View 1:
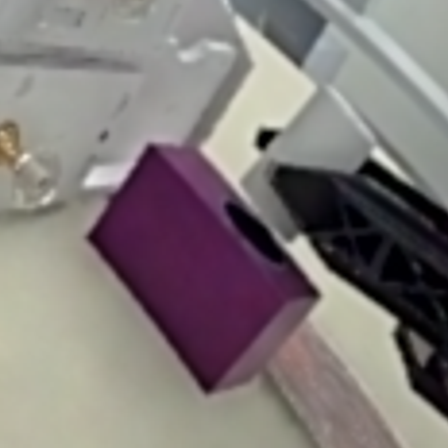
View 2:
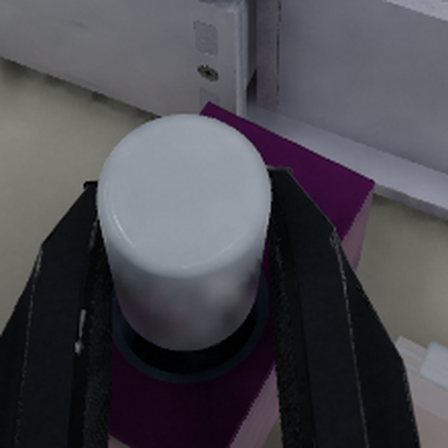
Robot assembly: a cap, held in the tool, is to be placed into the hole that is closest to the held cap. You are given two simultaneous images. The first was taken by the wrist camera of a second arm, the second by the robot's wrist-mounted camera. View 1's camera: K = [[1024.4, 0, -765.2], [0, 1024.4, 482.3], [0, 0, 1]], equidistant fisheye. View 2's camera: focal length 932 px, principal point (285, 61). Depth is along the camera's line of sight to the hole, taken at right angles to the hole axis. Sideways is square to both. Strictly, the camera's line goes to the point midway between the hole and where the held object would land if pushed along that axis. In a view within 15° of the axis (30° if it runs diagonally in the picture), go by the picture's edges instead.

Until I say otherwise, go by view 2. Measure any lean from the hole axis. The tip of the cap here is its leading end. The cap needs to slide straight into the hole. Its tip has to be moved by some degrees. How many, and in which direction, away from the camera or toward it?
7 degrees, toward the camera.
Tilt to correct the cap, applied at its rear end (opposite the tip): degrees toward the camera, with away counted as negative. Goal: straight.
-7°
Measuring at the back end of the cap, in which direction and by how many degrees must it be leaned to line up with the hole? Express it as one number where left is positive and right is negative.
+2°
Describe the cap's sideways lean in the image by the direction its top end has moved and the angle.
Right, 2°
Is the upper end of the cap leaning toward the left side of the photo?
No
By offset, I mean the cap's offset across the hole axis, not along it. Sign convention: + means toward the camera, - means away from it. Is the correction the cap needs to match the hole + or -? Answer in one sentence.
The correction is +.
